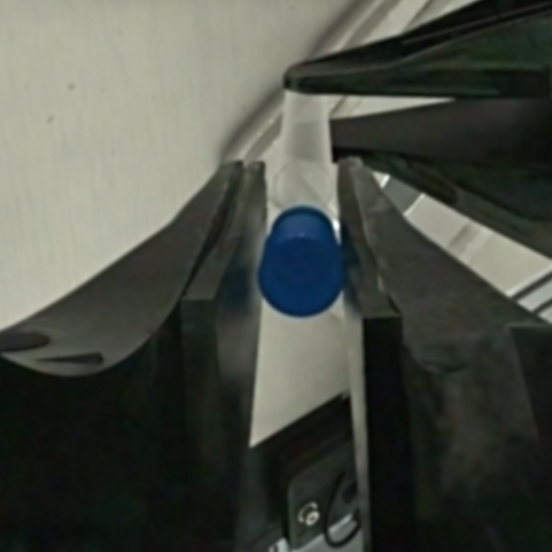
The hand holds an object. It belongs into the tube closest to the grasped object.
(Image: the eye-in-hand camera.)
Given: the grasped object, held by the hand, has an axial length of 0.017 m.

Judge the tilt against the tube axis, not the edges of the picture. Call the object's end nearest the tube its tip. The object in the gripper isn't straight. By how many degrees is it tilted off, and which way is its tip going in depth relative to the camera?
4°, tip away from the camera

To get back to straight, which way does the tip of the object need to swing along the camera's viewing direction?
Toward the camera

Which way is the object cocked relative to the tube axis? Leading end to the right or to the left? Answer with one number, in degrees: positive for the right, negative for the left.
1

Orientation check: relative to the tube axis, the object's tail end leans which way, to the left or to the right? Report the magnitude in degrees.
1° left

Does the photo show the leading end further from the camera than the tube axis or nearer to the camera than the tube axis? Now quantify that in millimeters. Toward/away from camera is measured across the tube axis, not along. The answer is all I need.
4.6 mm nearer

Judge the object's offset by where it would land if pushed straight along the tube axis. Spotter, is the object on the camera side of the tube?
Yes

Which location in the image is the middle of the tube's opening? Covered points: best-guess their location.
(304, 188)

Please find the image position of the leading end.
(302, 233)

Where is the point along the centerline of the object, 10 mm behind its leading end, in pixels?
(301, 258)

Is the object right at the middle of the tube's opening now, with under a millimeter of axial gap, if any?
No

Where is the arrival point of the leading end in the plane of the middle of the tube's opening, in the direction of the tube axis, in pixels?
(304, 167)

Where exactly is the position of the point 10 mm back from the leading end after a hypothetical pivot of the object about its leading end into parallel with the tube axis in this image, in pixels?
(302, 262)
